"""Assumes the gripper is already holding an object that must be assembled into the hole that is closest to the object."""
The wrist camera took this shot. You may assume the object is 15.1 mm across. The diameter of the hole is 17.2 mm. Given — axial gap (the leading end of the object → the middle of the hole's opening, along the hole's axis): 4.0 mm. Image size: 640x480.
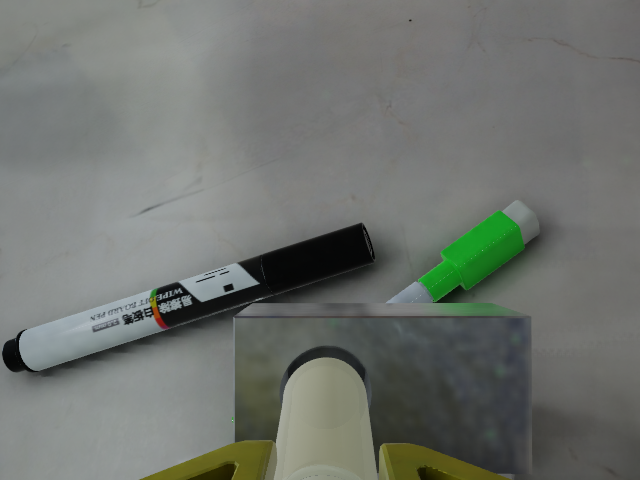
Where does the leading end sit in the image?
(325, 397)
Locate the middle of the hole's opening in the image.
(326, 392)
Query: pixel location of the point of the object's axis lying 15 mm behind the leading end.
(324, 433)
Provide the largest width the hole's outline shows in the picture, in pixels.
93
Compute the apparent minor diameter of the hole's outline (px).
91
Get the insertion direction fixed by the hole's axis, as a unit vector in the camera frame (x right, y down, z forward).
[0.02, 0.01, 1.00]
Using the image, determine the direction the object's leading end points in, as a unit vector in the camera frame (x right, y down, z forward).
[0.02, -0.15, 0.99]
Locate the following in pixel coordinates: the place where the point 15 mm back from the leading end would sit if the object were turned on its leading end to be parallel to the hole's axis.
(324, 417)
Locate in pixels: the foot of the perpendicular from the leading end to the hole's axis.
(325, 396)
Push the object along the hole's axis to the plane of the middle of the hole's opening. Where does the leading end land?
(325, 392)
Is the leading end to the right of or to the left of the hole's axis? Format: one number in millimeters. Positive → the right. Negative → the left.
-0.1
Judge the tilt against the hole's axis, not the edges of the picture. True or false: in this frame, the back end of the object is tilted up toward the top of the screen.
False
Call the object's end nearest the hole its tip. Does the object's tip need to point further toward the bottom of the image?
Yes
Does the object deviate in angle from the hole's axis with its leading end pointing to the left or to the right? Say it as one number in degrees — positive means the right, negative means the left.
0
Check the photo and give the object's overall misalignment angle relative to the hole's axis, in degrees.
10
